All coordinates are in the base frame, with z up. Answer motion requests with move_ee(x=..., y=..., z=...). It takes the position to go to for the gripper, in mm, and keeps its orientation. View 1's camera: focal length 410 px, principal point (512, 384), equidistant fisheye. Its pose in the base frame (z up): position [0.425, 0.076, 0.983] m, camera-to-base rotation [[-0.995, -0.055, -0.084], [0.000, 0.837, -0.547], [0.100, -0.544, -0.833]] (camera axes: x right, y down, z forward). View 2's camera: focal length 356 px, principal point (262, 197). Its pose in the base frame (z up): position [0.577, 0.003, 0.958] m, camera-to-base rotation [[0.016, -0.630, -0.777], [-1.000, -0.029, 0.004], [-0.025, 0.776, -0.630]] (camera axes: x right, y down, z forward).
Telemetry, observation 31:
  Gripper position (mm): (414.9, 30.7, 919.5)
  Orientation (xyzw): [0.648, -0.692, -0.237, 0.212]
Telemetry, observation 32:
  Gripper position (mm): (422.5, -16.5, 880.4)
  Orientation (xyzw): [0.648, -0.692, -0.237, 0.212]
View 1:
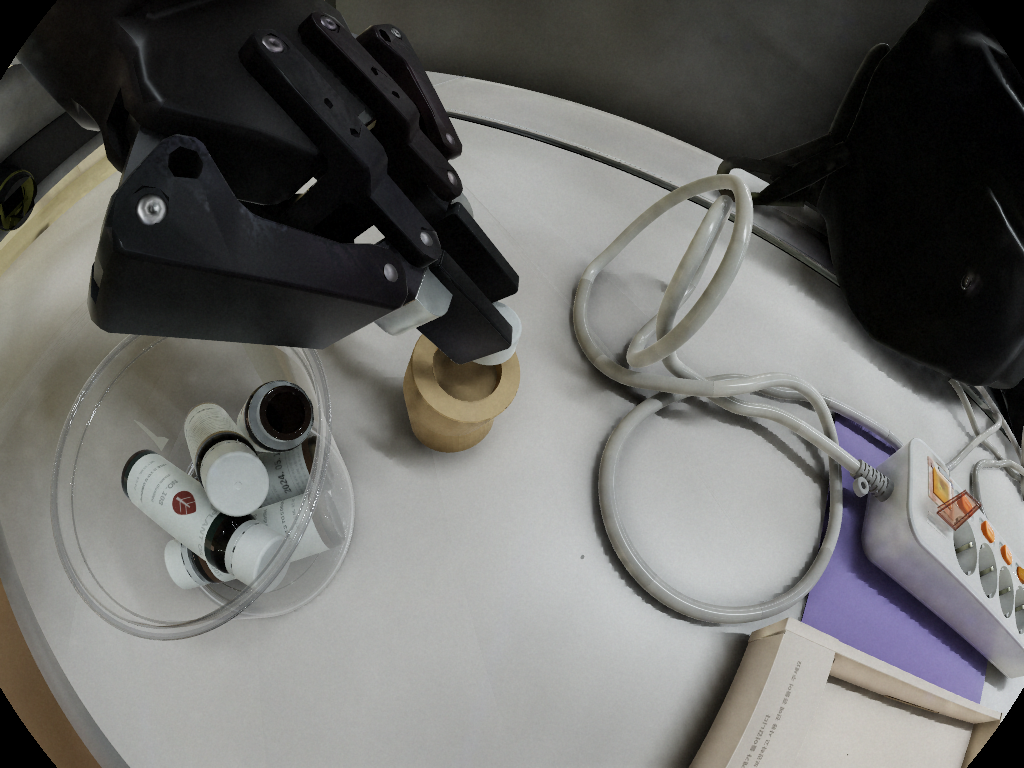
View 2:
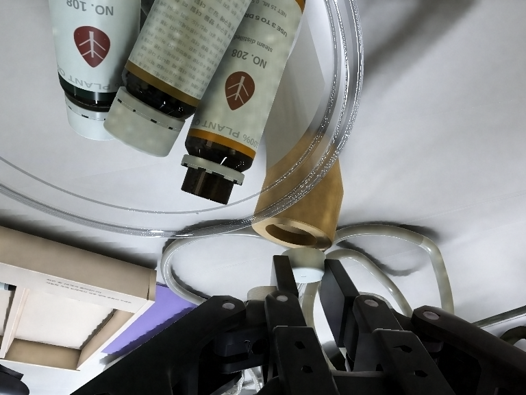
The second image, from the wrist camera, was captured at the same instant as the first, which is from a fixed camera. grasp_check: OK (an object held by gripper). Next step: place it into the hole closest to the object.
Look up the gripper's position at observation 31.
(414.9, 30.7, 919.5)
